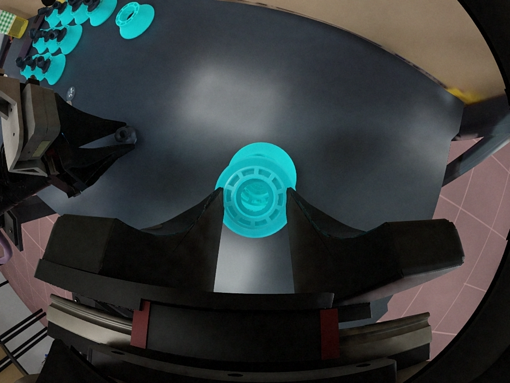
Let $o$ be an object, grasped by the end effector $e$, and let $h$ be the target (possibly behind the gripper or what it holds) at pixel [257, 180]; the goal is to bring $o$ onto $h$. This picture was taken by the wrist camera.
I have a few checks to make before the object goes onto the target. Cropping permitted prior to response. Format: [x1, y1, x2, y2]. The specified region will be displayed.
[190, 120, 330, 260]
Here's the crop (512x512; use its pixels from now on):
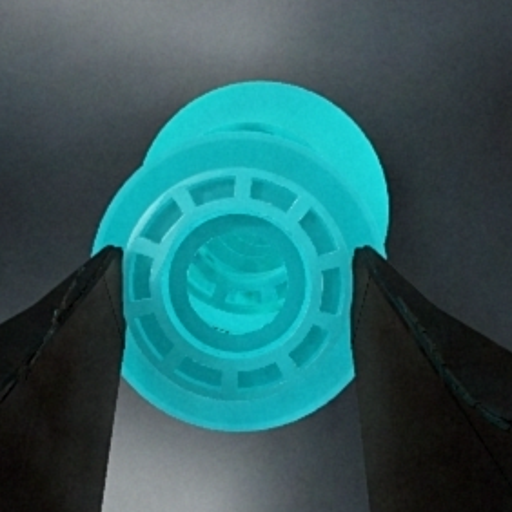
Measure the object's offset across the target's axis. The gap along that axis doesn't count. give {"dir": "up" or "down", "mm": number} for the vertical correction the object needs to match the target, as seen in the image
{"dir": "up", "mm": 12.2}
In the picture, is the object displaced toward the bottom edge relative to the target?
Yes
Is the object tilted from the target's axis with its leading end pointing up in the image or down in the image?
Down
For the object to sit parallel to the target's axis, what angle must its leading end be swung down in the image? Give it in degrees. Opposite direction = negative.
-8
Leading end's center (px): (238, 281)
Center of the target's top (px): (248, 220)
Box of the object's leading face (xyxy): [90, 131, 386, 430]
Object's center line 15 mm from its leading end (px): (237, 283)
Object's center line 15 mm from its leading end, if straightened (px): (227, 294)
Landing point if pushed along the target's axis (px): (242, 276)
